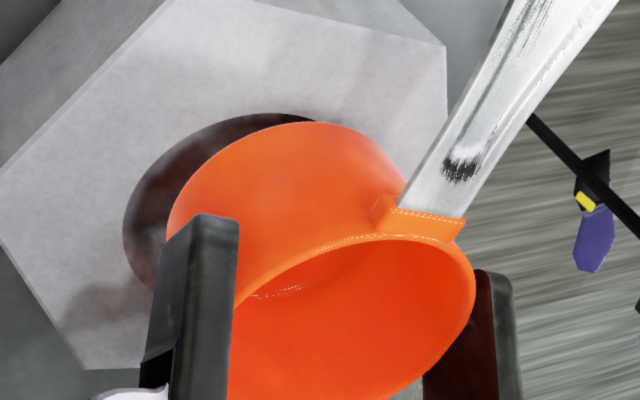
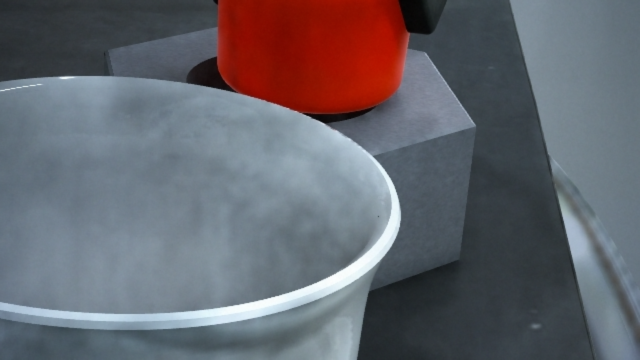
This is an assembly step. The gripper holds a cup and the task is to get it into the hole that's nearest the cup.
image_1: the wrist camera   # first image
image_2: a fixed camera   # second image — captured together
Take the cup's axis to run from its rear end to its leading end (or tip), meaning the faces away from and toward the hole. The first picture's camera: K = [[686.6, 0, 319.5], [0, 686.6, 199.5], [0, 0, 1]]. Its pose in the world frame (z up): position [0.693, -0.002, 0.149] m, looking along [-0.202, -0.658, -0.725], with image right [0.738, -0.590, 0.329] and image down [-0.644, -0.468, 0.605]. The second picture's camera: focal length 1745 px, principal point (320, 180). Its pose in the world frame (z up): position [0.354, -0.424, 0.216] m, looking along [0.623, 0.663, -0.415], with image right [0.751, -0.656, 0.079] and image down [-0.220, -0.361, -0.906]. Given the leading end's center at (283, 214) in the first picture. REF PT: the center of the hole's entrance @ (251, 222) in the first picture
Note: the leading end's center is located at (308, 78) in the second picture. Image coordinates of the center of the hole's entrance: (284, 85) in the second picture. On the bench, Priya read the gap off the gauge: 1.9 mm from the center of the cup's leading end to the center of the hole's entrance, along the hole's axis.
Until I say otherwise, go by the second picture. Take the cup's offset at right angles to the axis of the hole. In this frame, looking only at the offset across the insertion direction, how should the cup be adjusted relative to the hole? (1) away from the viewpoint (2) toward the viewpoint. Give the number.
2
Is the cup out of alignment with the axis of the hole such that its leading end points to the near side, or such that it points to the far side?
far side
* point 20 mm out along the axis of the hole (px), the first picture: (278, 286)
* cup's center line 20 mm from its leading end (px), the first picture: (314, 282)
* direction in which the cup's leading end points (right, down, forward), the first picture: [-0.34, -0.64, 0.69]
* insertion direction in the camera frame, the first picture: [-0.33, -0.60, 0.73]
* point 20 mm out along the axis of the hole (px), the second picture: (290, 16)
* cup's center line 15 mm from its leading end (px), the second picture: (313, 27)
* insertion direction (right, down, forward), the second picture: [-0.08, 0.91, 0.42]
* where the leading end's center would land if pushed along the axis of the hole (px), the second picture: (308, 84)
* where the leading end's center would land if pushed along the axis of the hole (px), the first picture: (280, 209)
